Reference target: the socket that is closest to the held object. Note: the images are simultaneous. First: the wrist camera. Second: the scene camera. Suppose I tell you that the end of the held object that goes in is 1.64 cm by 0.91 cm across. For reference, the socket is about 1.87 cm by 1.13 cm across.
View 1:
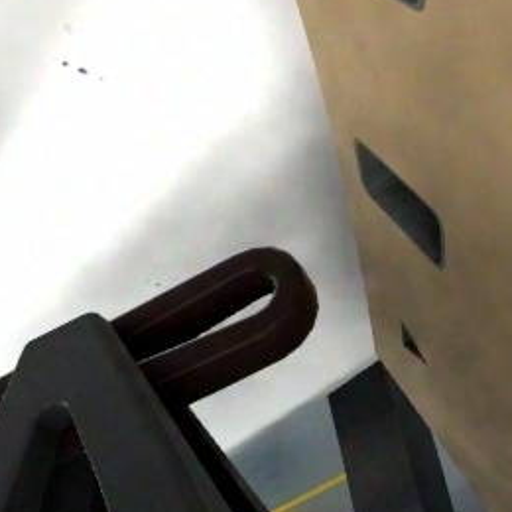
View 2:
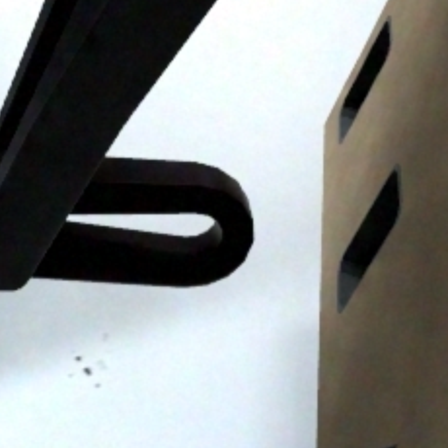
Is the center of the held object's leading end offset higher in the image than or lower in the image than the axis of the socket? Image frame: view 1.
Lower
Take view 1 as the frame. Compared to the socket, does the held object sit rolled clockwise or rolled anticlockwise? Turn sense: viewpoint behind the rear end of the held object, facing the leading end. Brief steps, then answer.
Across its leading end, its midline runs from (299, 256) to (319, 300)
Matched to the socket, that would run from (298, 254) to (320, 302)
So it's rolled about 7° anticlockwise
=> Anticlockwise
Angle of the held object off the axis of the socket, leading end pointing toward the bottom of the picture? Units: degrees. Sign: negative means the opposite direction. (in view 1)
+3
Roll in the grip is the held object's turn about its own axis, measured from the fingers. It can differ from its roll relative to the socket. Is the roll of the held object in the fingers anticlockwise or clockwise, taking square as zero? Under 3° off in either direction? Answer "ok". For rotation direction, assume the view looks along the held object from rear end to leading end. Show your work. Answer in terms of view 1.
Across its leading end, its midline runs from (299, 256) to (319, 300)
Square in the fingers, that would run from (298, 254) to (320, 302)
So it's rolled about 6° anticlockwise
=> Anticlockwise
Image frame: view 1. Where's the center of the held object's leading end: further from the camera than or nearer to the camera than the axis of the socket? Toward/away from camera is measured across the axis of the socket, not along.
Further
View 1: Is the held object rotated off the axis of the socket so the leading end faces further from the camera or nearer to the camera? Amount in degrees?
14° nearer
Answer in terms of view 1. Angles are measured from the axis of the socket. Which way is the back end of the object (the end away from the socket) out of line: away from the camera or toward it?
Away from the camera
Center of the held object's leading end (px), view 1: (309, 277)
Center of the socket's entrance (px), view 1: (398, 202)
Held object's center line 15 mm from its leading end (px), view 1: (216, 326)
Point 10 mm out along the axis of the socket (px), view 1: (340, 240)
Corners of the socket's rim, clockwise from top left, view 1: (354, 137), (440, 218), (441, 270), (365, 190)
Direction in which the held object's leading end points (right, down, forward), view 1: [0.82, -0.47, -0.32]
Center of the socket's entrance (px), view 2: (367, 239)
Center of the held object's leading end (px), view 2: (251, 229)
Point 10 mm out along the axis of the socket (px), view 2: (295, 217)
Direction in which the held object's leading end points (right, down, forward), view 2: [0.99, 0.06, -0.10]
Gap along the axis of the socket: 15.6 mm
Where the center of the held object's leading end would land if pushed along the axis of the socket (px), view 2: (366, 265)
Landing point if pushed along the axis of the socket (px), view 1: (398, 220)
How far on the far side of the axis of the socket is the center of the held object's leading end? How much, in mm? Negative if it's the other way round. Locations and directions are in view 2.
-3.3
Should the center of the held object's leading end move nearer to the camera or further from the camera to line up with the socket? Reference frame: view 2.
Further
